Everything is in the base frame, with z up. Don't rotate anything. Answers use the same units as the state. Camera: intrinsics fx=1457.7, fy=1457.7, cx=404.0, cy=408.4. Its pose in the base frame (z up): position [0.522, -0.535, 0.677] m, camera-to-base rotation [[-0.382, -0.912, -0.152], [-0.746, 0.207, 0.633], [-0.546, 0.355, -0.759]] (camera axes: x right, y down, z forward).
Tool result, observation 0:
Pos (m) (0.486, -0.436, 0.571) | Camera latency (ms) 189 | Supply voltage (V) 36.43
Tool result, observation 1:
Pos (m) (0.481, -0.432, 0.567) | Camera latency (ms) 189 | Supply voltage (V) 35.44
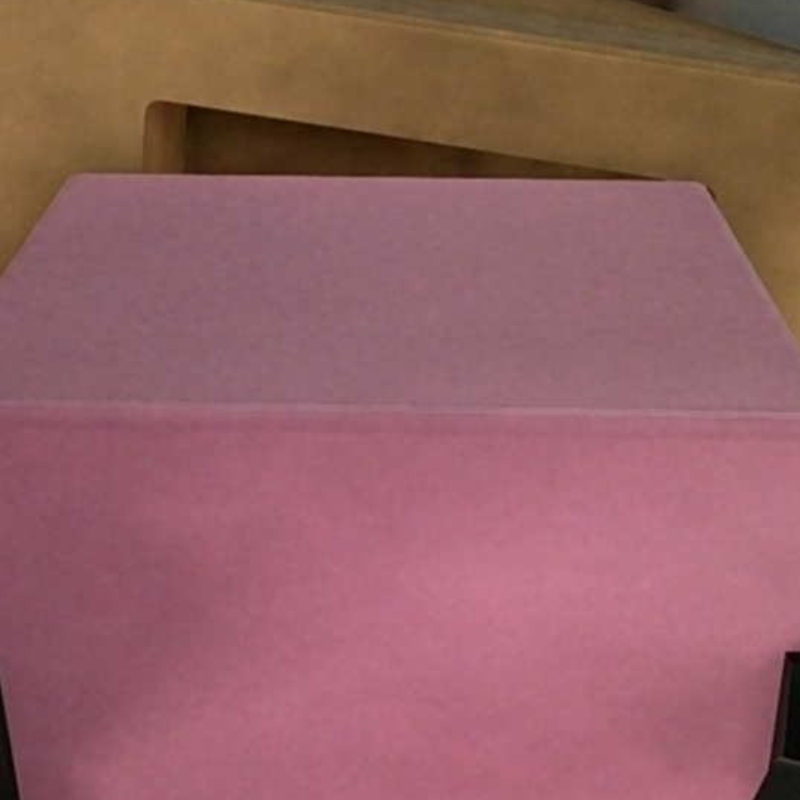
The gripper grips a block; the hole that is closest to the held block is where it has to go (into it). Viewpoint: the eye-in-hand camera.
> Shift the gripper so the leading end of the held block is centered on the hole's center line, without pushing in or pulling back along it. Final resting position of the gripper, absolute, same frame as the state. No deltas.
(0.480, -0.432, 0.567)
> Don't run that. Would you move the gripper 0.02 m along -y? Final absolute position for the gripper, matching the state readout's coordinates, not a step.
(0.481, -0.452, 0.567)
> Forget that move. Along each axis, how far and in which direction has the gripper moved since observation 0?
(-0.005, 0.004, -0.004)
